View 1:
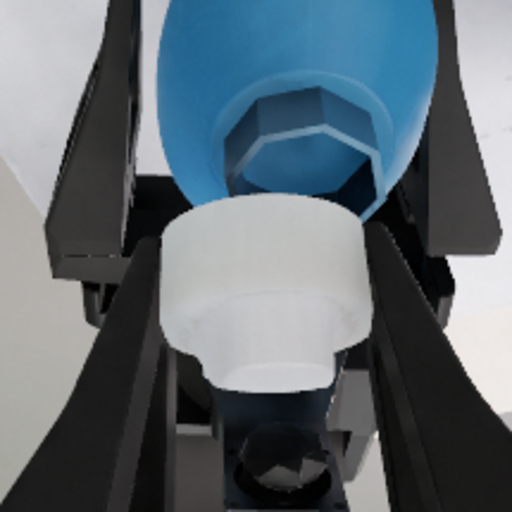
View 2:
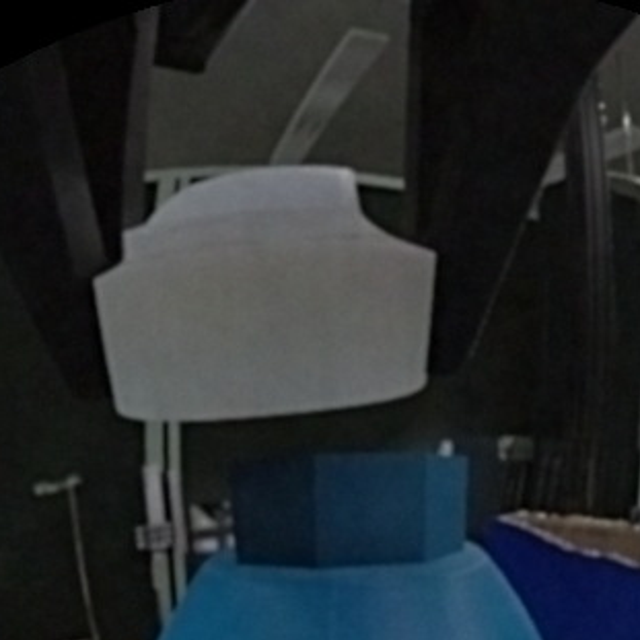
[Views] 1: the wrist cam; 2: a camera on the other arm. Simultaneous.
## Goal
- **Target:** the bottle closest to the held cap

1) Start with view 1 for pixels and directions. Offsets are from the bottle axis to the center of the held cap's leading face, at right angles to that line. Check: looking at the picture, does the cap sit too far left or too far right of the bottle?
Too far left

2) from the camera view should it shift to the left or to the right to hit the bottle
to the right

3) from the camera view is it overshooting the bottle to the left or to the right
to the left

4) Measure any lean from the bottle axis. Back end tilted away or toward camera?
away

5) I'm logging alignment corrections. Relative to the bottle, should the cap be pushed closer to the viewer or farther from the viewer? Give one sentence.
It should be pushed closer to the viewer.
